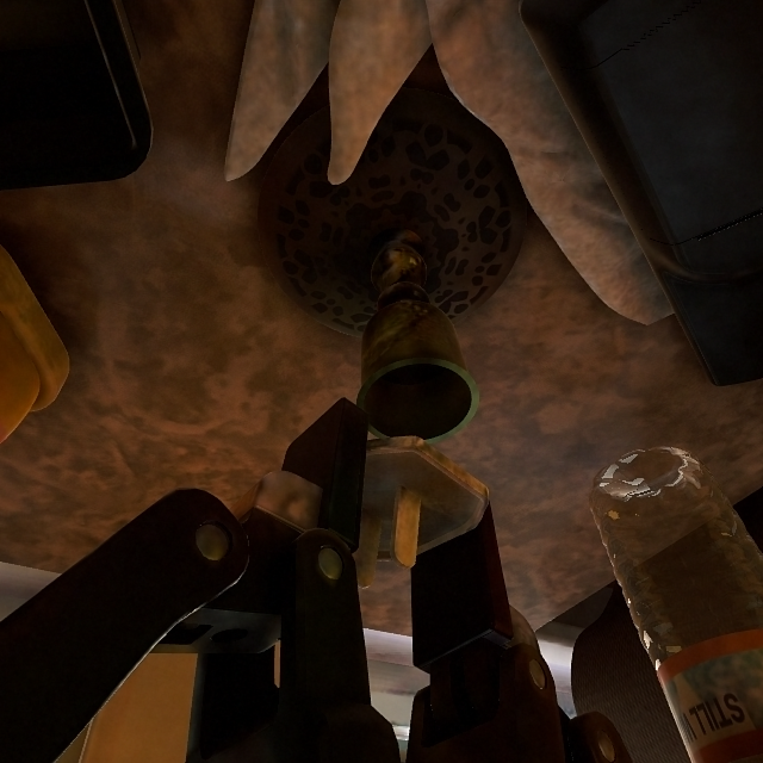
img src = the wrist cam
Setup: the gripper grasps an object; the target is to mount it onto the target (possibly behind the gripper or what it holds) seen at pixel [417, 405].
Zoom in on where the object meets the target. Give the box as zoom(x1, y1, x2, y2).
zoom(240, 280, 590, 630)
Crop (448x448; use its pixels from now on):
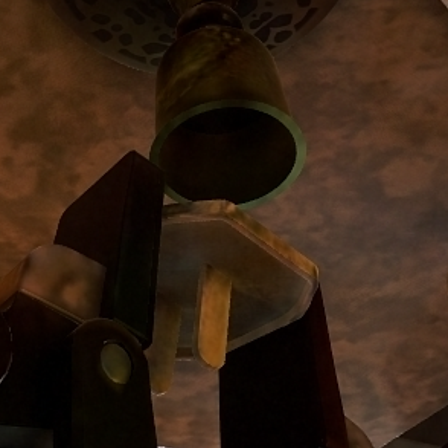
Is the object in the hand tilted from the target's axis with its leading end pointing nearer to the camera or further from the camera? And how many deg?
2° further
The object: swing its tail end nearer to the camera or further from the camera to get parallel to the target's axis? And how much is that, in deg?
2° further
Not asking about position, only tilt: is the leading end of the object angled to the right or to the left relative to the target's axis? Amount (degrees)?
9° right
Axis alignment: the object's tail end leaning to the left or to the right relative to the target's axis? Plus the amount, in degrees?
9° left
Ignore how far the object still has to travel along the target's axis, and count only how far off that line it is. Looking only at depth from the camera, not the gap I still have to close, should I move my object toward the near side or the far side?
Toward the near side.
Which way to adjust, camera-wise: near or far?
Near.
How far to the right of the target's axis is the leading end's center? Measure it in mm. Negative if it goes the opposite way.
-8.8
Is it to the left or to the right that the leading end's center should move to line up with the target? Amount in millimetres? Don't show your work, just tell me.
8.8 mm right
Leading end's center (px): [191, 280]
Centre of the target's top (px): [227, 160]
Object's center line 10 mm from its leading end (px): [185, 329]
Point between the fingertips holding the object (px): [192, 243]
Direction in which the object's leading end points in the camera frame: [0.11, -0.66, 0.75]
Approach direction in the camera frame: [-0.05, -0.67, 0.74]
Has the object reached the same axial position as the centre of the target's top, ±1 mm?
No
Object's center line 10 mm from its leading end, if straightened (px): [195, 330]
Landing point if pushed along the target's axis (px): [185, 200]
